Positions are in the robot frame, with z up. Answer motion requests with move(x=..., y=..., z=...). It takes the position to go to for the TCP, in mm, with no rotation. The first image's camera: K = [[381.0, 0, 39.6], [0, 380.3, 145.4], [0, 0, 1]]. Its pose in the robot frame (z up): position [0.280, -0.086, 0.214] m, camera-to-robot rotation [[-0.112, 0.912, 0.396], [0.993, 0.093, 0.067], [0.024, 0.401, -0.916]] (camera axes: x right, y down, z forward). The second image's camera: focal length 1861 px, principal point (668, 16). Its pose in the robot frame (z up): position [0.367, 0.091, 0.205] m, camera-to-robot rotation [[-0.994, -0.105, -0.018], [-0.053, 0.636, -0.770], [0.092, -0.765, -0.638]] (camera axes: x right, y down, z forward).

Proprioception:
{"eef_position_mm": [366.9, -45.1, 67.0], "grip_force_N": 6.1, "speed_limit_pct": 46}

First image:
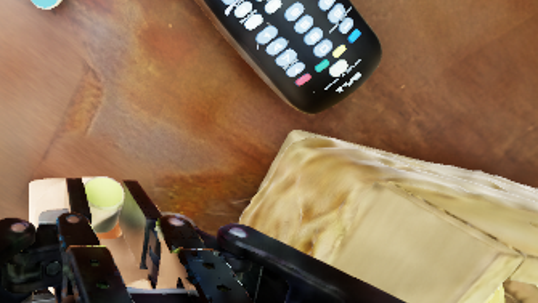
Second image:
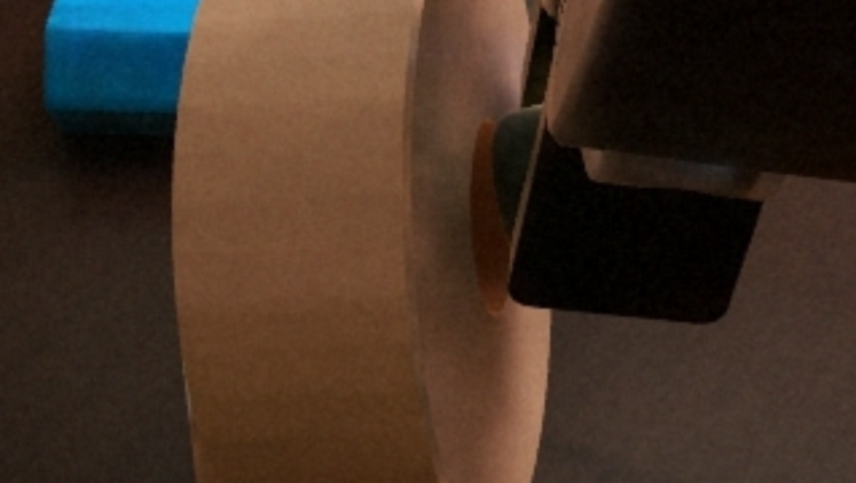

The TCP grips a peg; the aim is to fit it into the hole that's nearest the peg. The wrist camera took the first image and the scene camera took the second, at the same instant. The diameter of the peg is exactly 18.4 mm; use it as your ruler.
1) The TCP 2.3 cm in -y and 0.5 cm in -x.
move(x=361.9, y=-68.1, z=67.0)
